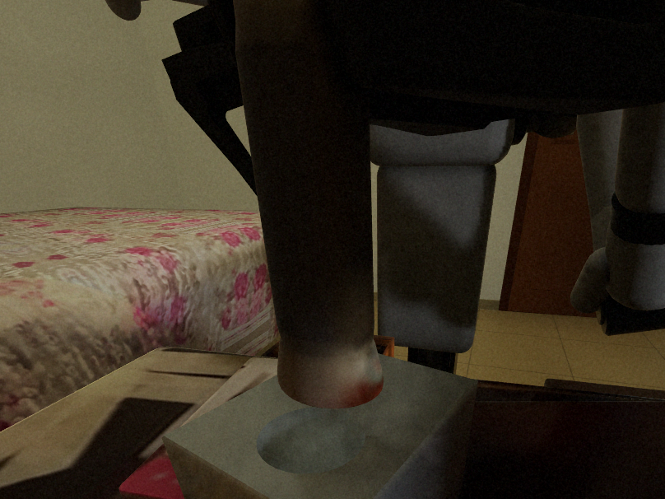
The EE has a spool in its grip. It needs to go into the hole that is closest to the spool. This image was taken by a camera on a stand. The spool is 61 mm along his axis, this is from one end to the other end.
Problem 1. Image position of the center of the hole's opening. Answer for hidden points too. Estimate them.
(311, 436)

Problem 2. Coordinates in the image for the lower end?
(332, 383)

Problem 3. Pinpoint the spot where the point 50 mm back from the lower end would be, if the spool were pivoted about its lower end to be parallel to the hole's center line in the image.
(307, 48)

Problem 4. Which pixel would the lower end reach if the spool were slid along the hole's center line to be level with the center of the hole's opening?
(337, 438)

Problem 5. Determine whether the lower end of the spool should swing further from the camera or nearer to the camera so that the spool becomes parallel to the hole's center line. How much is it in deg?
0°

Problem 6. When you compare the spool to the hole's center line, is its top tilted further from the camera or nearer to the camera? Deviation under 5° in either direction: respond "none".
none

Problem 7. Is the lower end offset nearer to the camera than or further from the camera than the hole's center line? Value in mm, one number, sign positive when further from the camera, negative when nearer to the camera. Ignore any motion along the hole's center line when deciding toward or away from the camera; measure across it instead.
-1.8

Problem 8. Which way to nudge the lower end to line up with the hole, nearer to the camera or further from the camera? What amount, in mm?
Further, 1.8 mm
